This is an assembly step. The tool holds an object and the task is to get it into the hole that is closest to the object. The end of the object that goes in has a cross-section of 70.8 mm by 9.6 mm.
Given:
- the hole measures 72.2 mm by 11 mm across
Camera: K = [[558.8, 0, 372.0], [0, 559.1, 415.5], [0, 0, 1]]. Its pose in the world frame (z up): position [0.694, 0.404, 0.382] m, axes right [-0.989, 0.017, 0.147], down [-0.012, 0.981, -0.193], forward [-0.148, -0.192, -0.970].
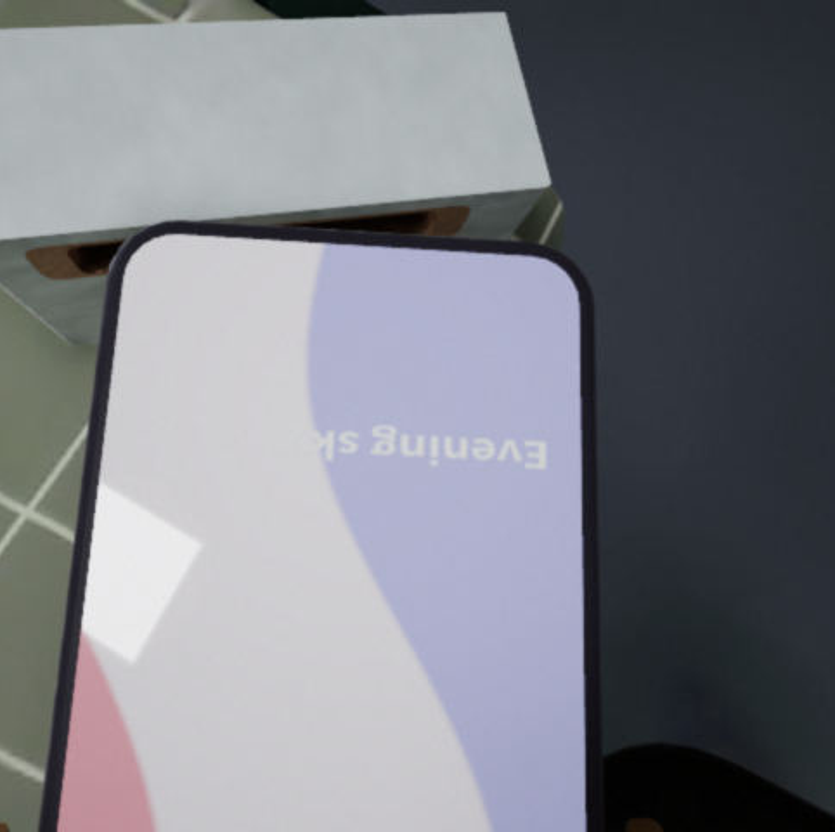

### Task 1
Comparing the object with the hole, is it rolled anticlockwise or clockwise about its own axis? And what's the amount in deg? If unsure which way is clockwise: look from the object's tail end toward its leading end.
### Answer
Anticlockwise, 6 degrees
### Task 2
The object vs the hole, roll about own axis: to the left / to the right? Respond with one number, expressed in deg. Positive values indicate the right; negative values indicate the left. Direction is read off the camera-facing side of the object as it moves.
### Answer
-6
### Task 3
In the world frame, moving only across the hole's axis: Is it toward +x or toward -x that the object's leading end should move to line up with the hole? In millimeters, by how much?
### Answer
+x, 12.5 mm
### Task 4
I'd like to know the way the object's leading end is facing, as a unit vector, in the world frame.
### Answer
[-0.05, -1.00, 0.05]
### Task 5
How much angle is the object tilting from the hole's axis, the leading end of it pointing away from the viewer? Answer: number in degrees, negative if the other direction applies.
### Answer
-1
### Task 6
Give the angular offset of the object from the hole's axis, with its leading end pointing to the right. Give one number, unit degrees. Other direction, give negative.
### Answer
13
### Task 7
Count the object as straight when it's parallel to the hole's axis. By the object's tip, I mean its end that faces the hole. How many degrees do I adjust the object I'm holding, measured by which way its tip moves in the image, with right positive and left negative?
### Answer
-13°
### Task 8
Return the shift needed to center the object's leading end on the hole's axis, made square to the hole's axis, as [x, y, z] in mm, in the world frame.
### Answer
[12.5, 2.2, -27.9]
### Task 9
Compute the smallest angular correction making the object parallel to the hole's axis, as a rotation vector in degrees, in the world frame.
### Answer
[3, 0, 13]
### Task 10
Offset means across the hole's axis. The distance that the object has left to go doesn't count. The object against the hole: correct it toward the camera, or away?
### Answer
away
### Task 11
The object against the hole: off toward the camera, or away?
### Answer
toward the camera
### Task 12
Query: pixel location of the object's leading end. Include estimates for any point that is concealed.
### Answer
(357, 239)
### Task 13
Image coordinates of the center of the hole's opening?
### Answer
(264, 242)
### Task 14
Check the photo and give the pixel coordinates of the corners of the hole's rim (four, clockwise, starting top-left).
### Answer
(61, 248), (441, 210), (428, 237), (83, 275)
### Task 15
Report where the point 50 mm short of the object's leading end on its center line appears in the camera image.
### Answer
(340, 578)
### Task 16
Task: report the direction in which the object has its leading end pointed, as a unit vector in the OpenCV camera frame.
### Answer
[0.04, -0.99, 0.15]
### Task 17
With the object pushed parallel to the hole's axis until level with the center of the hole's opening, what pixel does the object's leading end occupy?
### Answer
(338, 146)
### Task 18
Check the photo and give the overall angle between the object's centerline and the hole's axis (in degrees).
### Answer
14 degrees
